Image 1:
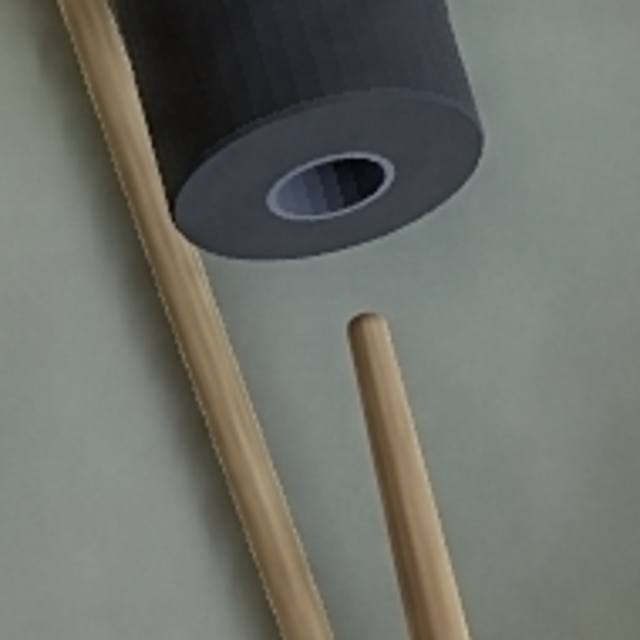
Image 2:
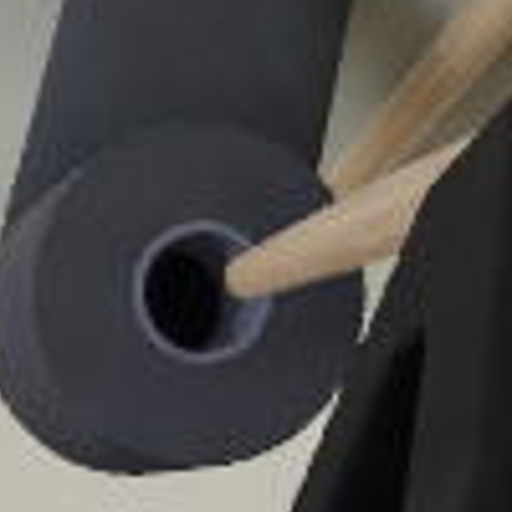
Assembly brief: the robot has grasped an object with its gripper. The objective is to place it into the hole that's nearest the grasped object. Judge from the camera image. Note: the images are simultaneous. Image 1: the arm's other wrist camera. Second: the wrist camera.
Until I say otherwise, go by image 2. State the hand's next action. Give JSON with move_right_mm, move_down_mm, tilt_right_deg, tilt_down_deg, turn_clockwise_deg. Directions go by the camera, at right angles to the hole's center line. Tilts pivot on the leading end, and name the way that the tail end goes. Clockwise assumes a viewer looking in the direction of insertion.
{"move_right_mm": -0.4, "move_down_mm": -0.1, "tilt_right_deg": -4, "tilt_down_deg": 2, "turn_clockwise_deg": 0}
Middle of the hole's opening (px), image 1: (331, 188)
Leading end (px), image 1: (363, 314)
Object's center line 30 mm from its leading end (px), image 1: (439, 637)
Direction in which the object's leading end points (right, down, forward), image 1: [-0.23, -0.97, 0.09]
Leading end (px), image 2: (241, 279)
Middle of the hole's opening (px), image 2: (203, 291)
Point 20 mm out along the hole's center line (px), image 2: (260, 268)
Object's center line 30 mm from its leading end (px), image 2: (370, 226)
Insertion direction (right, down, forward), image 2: [-0.34, 0.23, 0.91]
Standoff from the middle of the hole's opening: 12.5 mm
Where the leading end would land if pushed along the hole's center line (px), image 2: (207, 292)
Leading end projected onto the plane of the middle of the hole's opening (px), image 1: (327, 189)
